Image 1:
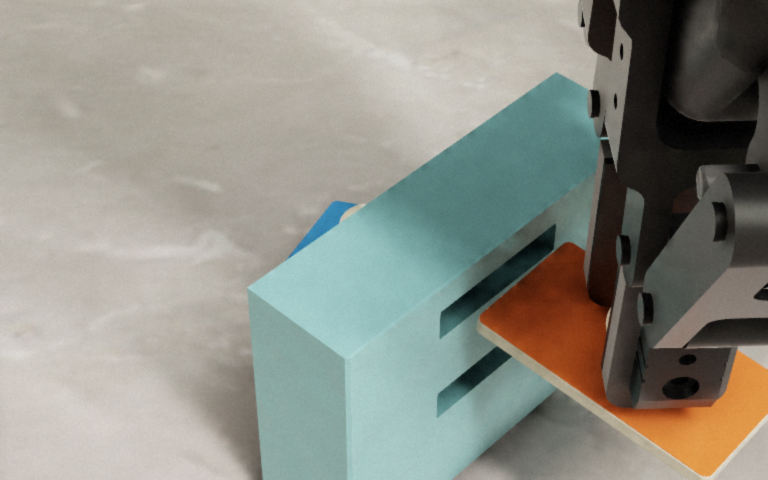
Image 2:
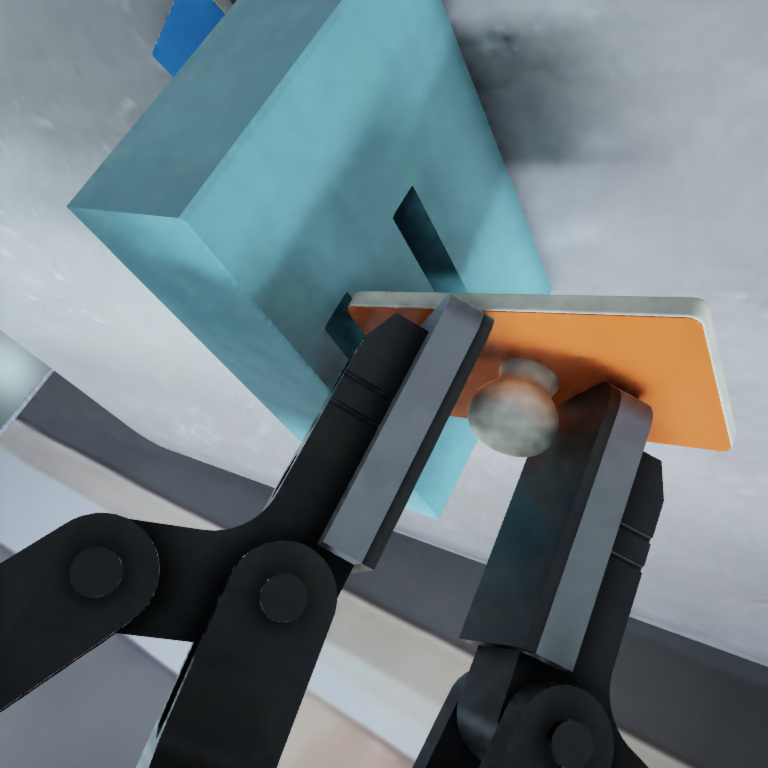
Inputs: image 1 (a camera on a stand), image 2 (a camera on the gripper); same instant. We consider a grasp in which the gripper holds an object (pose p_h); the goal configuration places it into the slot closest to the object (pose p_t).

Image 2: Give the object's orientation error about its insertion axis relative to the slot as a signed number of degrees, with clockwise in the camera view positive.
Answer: 2°
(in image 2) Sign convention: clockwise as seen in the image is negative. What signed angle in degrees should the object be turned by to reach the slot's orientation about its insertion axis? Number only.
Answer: 2
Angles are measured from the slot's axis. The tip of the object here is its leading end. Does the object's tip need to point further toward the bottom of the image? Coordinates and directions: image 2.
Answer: No
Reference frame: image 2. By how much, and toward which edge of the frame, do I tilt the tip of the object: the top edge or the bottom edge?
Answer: 6° toward the top edge
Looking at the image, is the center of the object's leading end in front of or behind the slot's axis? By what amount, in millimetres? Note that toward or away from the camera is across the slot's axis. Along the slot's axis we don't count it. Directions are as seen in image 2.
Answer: In front, 2.4 mm
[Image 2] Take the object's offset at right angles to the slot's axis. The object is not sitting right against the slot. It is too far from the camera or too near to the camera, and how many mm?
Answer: Too near to the camera, by 2.4 mm.
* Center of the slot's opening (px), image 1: (499, 280)
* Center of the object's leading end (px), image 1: (521, 283)
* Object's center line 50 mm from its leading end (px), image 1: (735, 427)
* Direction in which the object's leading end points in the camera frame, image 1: [-0.75, -0.52, 0.40]
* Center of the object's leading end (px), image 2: (389, 356)
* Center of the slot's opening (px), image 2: (380, 370)
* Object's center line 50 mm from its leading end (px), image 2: (695, 380)
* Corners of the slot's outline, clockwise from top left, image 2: (346, 290), (426, 403), (408, 436), (323, 328)
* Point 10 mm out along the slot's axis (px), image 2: (427, 380)
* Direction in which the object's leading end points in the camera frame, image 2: [-0.81, -0.09, 0.58]
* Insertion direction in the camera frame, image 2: [-0.79, -0.19, 0.58]
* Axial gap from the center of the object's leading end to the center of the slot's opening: 2.9 mm
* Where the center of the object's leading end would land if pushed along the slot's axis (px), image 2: (375, 353)
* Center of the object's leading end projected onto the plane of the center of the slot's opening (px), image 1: (509, 275)
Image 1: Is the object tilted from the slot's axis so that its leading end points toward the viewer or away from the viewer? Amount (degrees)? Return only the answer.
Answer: Toward, 6 degrees
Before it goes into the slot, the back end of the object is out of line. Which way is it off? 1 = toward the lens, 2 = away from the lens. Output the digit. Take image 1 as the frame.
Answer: 2
